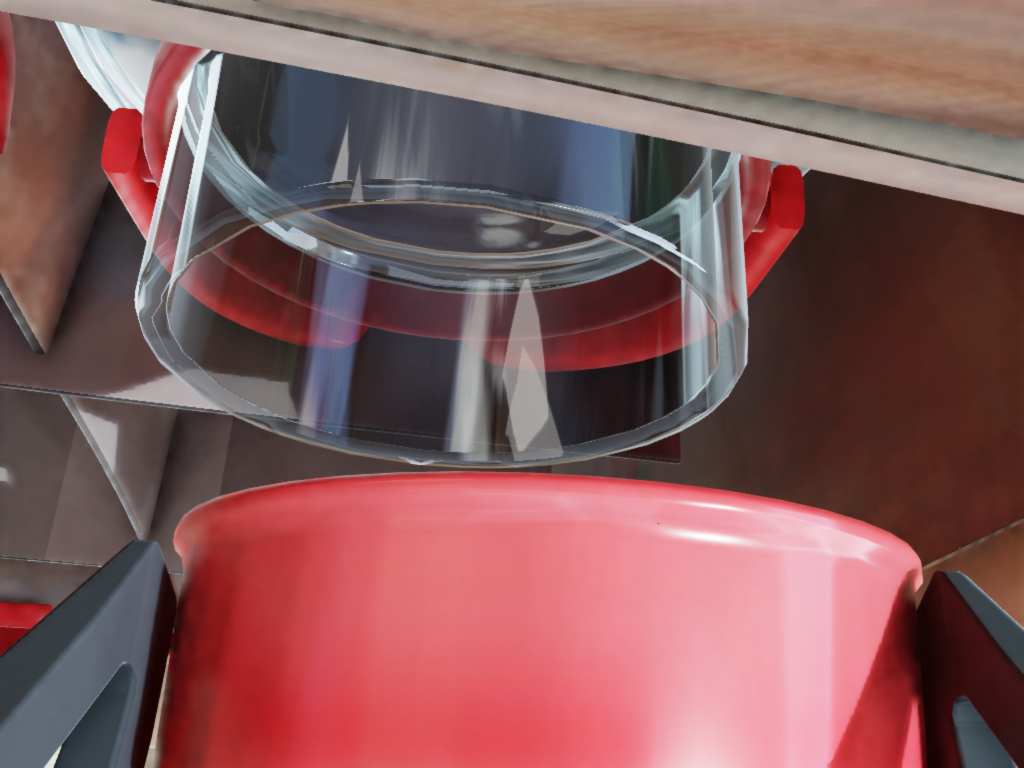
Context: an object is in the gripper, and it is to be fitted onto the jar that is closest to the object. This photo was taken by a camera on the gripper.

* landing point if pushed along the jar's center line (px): [548, 381]
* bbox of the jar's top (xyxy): [138, 191, 748, 468]
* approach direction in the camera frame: [0.04, -0.91, 0.42]

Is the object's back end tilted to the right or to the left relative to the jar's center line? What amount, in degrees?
0.4 degrees left

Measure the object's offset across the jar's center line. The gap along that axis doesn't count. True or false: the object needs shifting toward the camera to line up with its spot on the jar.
True

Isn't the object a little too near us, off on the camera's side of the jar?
No
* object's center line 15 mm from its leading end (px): [538, 665]

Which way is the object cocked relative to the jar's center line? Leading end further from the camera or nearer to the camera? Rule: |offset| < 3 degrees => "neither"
nearer

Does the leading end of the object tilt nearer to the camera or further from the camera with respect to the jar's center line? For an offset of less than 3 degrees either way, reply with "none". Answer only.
nearer
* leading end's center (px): [542, 566]
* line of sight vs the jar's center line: 64.7 degrees
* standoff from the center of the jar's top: 32 mm
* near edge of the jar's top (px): [435, 192]
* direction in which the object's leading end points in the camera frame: [0.05, -0.94, 0.35]
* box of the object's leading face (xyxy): [176, 470, 920, 616]
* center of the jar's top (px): [445, 367]
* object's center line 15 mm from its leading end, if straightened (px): [539, 664]
